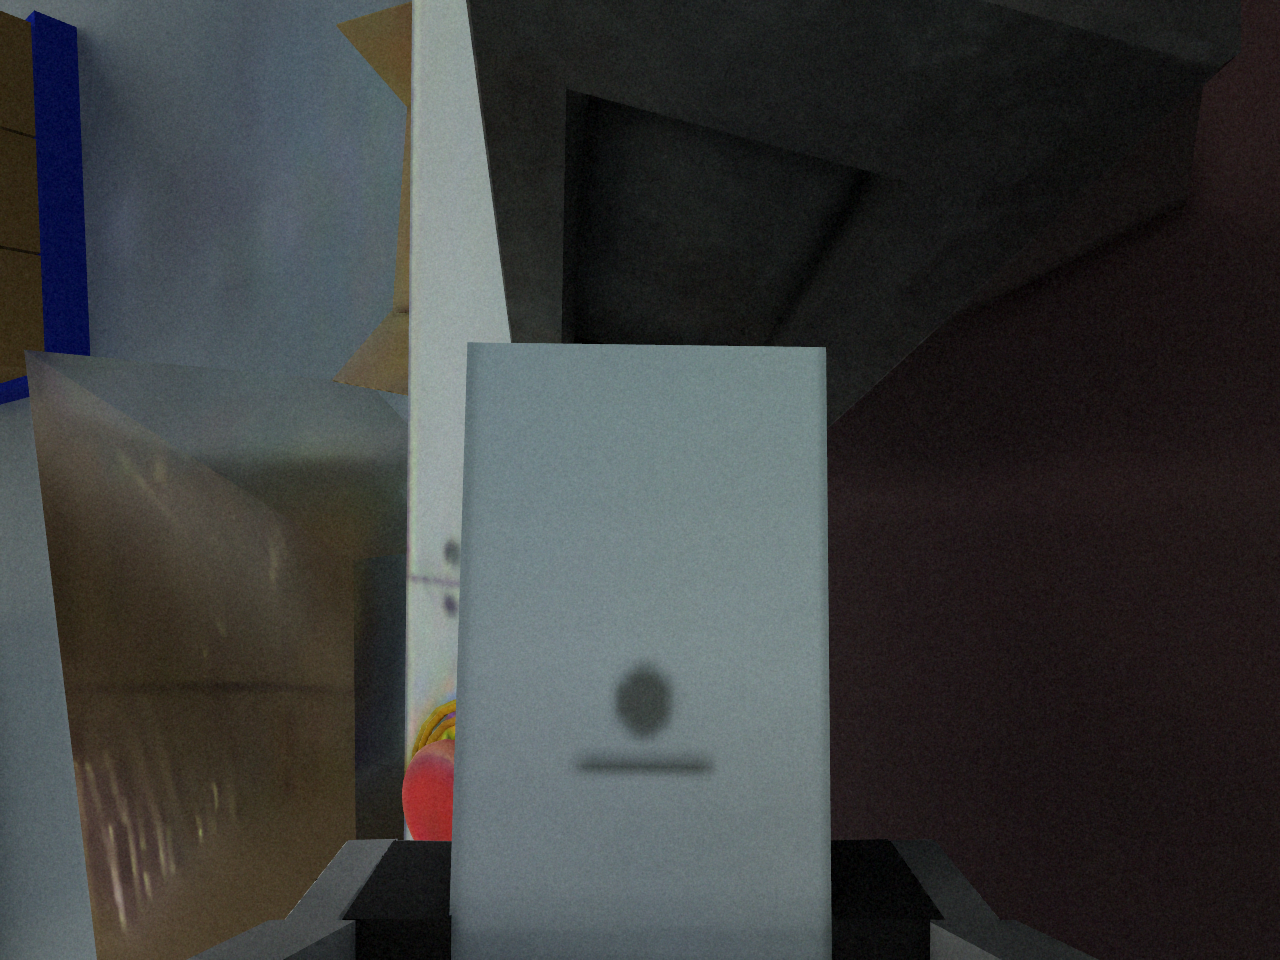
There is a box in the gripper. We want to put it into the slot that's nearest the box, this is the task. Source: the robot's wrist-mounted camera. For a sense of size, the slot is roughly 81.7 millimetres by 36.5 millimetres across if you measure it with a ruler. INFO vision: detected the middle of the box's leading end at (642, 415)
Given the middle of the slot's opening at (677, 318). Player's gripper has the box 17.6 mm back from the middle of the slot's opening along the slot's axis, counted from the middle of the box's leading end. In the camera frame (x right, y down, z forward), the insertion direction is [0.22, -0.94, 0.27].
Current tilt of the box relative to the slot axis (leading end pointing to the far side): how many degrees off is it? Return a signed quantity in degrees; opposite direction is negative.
-11
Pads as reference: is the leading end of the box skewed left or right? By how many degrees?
Right, 1 degree
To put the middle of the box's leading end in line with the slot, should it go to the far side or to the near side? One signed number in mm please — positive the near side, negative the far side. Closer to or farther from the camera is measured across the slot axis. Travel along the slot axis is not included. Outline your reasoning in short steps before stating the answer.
Leading end at (642, 415), slot at (677, 318)
Gap along the axis ≈ 17.6 mm
Pushed straight in, it lands at (667, 310)
Its miss has a component of 5.7 px to the near side
Scale that way ≈ 3.17 px/mm
Offset = 5.7 / 3.17 = 1.8 mm
Answer: -1.8
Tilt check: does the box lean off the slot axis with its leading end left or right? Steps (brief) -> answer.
Leading end at (642, 415)
50 mm back along its center line: (638, 767)
If it were straight, that would be at (555, 771)
The difference has a component of 81.8 px right
At about 7.43 px/mm, that's 81.8 / 7.43 = 11.0 mm
Its tail end leans asin(11.0 / 50) = 13° that way, so its leading end points left
Answer: Left
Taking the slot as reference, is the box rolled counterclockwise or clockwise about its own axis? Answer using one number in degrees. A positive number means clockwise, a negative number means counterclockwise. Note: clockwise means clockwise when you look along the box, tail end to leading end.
-5
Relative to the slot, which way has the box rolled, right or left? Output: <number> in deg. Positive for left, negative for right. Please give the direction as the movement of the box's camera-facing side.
5
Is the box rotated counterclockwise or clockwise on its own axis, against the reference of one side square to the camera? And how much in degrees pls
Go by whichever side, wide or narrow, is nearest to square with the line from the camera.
Clockwise, 1 degree
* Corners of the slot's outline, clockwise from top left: (566, 88), (908, 182), (731, 430), (560, 387)
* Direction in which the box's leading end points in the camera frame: [0.01, -1.00, 0.08]
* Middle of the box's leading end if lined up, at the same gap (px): (652, 422)
